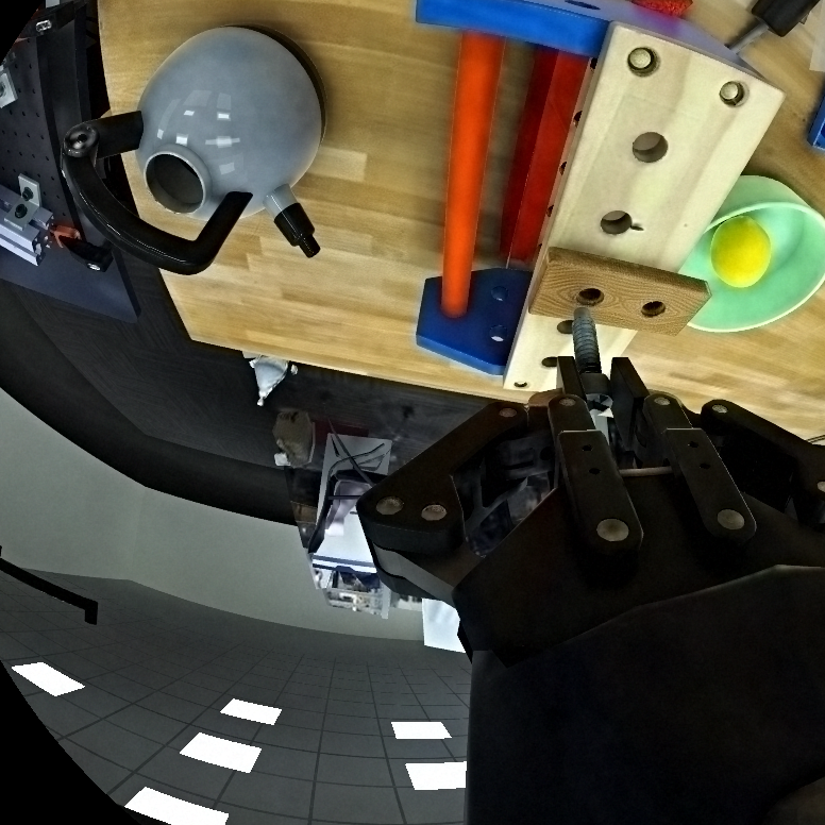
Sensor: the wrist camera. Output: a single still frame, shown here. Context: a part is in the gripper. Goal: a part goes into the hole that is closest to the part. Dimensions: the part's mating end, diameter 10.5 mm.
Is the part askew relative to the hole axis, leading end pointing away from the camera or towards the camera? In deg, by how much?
6° away
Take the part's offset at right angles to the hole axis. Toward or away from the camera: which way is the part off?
Away from the camera
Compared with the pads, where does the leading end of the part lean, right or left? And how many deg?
0°
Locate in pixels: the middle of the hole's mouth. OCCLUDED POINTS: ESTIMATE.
(590, 297)
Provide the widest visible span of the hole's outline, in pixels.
27
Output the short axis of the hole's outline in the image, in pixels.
17
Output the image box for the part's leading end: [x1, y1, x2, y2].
[573, 306, 590, 318]
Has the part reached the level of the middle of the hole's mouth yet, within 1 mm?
no
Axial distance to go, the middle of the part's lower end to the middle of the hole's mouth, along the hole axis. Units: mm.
6.9 mm
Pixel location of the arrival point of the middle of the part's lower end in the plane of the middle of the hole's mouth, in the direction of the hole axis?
(580, 301)
